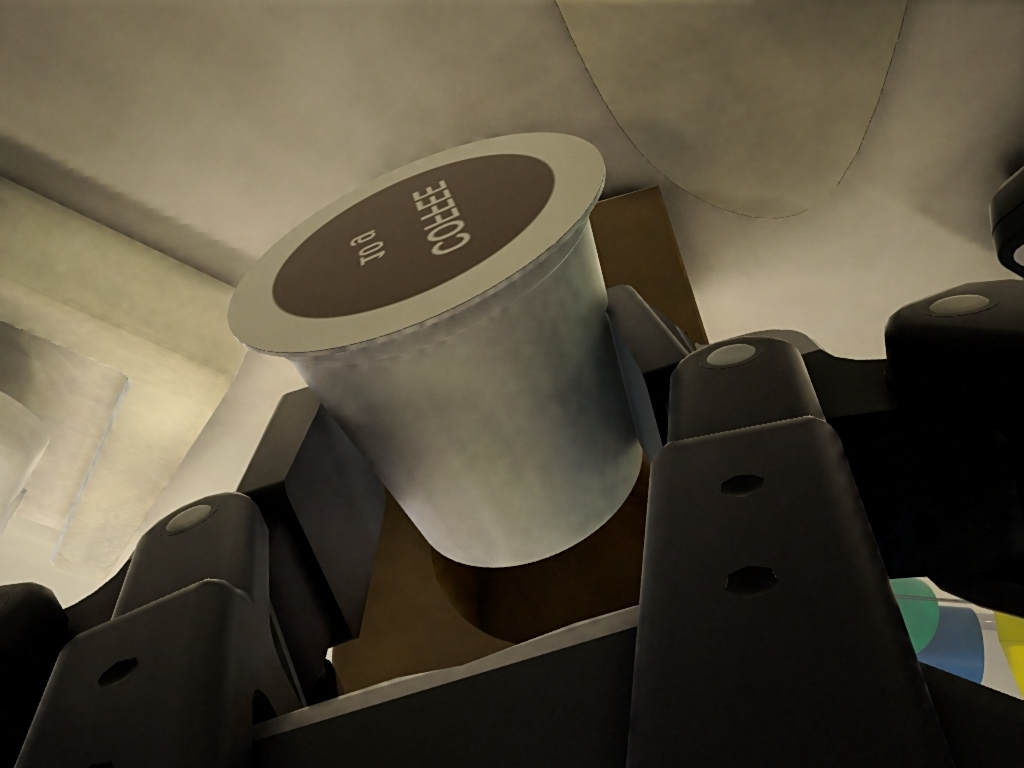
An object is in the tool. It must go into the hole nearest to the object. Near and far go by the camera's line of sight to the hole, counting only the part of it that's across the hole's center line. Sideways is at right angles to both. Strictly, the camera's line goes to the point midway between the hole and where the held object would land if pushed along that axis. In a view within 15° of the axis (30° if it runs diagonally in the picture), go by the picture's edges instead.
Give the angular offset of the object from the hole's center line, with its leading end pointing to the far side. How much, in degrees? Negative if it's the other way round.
-16
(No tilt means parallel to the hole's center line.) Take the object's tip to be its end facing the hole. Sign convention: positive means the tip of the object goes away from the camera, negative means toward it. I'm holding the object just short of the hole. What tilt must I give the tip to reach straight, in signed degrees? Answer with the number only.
16
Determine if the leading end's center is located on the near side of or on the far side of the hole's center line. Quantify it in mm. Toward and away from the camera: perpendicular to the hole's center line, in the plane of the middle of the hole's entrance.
far side, 0.4 mm
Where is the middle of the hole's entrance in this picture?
[550, 520]
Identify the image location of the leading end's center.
[528, 476]
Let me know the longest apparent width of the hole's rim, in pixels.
255 px
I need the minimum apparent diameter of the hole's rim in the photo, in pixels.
221 px
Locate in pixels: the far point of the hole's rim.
[505, 431]
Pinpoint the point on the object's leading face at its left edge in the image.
[421, 529]
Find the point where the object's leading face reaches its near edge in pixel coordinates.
[567, 552]
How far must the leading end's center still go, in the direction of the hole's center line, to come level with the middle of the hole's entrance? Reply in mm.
13.9 mm
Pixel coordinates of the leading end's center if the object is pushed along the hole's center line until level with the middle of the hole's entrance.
[549, 518]
